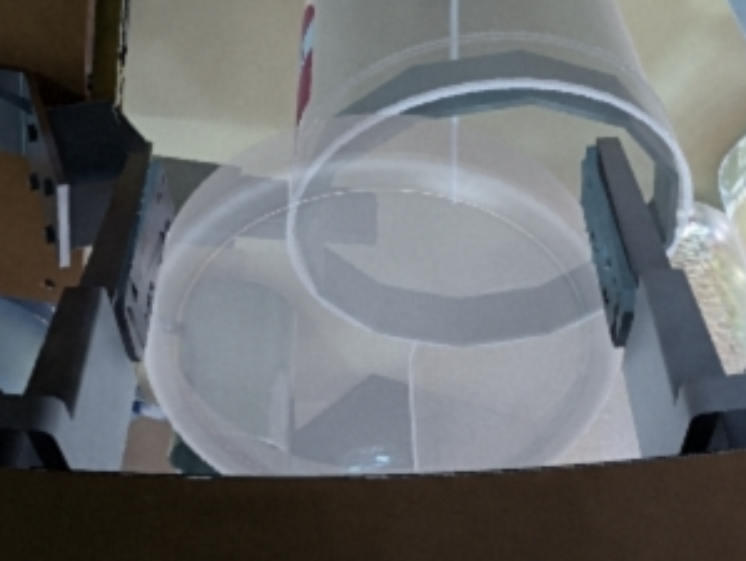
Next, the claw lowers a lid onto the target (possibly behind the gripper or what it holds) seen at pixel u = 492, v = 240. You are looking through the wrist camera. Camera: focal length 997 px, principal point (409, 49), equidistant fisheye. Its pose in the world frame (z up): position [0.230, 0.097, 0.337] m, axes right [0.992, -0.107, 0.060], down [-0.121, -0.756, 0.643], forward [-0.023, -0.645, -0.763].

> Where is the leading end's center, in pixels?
(381, 316)
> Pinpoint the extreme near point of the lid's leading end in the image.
(354, 114)
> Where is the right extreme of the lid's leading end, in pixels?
(607, 291)
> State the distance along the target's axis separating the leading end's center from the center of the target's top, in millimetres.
20.8 mm
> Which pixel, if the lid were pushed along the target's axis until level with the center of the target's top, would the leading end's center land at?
(378, 241)
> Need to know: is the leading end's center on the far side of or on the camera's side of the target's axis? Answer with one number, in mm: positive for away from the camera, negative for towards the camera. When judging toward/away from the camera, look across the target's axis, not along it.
-4.1
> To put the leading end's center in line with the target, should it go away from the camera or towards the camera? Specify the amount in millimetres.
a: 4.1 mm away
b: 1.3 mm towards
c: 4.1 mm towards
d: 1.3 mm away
a
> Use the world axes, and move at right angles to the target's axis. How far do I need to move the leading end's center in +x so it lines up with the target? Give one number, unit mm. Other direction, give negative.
25.9
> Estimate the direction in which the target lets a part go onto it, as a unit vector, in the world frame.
[0.00, 0.00, -1.00]
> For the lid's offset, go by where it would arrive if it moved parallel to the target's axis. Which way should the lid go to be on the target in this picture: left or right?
right
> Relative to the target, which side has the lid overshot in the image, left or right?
Left
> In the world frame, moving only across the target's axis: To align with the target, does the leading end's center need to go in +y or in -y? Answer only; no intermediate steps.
-y
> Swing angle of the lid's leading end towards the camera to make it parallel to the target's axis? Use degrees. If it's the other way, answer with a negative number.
17
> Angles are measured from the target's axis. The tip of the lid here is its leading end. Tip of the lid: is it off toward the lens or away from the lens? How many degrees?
Away from the lens, 17°
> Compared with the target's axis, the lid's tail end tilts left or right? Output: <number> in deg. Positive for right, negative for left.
0
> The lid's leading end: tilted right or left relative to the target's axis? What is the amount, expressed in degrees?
0°
